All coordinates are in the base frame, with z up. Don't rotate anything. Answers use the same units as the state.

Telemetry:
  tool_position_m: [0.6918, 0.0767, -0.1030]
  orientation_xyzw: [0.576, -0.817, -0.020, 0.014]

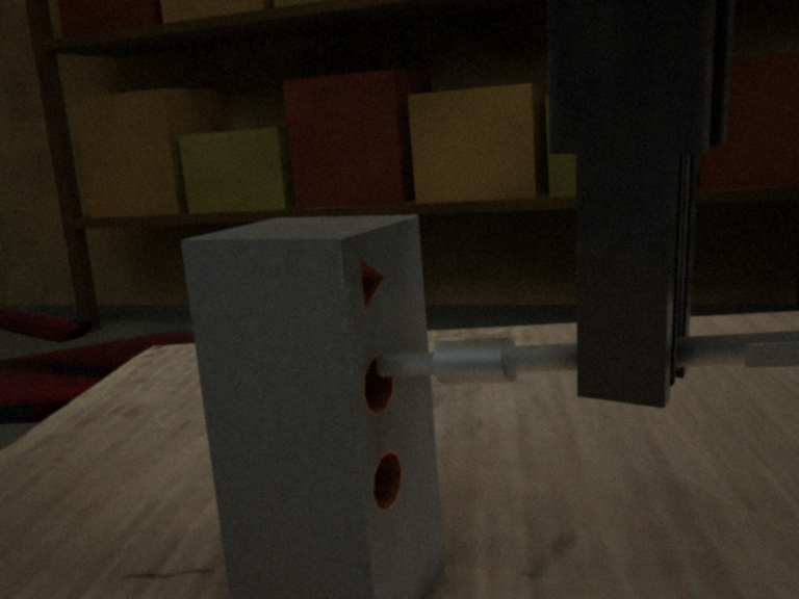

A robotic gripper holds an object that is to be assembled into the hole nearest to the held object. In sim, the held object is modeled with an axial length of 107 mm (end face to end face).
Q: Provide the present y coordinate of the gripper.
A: 0.0767
